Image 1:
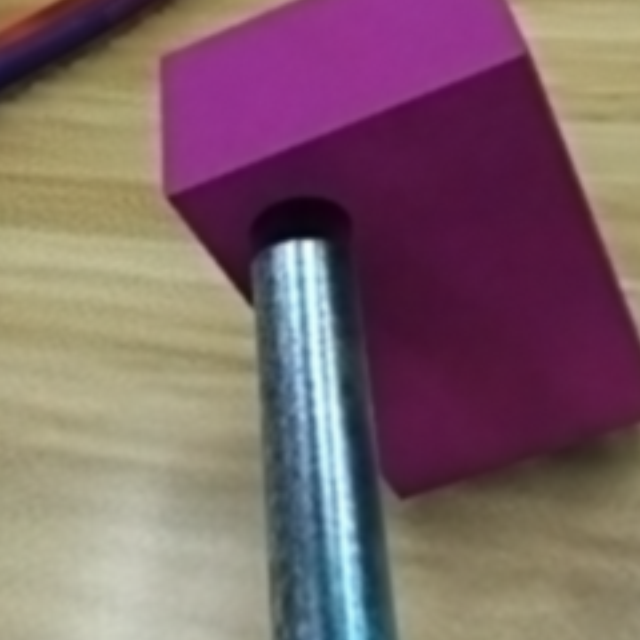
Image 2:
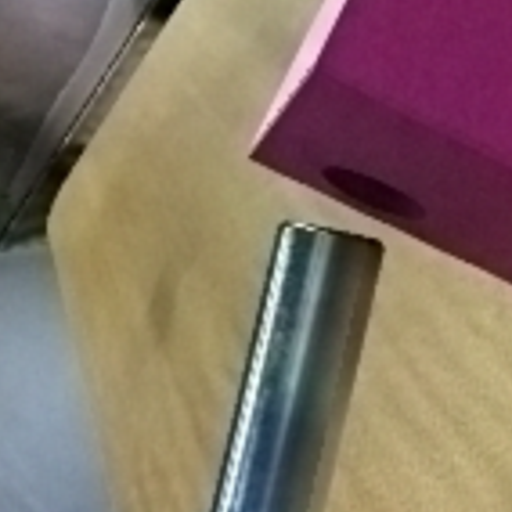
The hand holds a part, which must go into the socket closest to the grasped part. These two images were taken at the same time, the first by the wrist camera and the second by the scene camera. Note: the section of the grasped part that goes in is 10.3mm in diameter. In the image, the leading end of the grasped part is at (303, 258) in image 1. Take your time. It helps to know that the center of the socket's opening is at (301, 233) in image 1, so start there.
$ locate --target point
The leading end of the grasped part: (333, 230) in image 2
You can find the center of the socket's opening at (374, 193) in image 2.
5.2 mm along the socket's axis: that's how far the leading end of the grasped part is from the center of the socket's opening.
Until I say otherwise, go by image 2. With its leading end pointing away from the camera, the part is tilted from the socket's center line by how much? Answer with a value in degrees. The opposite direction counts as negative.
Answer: -10
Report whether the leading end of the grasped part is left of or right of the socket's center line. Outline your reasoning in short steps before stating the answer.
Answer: Leading end at (333, 230), socket at (374, 193)
Gap along the axis ≈ 5.2 mm
Pushed straight in, it lands at (355, 183)
Its miss has a component of 21.1 px left
Scale that way ≈ 10.36 px/mm
Offset = 21.1 / 10.36 = 2.0 mm
=> Left
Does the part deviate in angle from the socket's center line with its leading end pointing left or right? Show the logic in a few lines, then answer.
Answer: Leading end at (333, 230)
20 mm back along its center line: (285, 437)
If it were straight, that would be at (241, 425)
The difference has a component of 46.0 px right
At about 10.89 px/mm, that's 46.0 / 10.89 = 4.2 mm
Its back end leans asin(4.2 / 20) = 12° that way, so its leading end points left
=> Left
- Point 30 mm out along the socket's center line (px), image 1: (343, 505)
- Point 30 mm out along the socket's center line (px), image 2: (238, 483)
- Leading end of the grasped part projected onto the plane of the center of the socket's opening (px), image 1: (297, 220)
